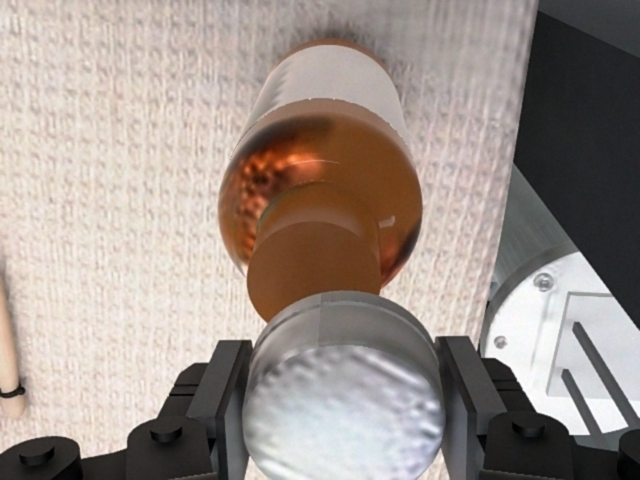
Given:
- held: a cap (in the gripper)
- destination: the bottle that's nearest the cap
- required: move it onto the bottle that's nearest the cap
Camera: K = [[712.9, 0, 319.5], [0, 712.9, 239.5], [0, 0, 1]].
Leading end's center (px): (344, 372)
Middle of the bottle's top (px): (313, 283)
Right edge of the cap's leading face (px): (438, 372)
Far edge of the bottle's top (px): (315, 341)
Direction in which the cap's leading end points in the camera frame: [0.01, -0.41, 0.91]
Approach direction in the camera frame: [0.01, -0.42, 0.91]
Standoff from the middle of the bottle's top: 30.7 mm
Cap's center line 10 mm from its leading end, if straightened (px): (345, 401)
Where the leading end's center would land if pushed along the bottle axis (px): (341, 302)

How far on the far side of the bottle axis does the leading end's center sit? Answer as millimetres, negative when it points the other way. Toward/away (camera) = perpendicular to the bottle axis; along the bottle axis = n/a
5.5
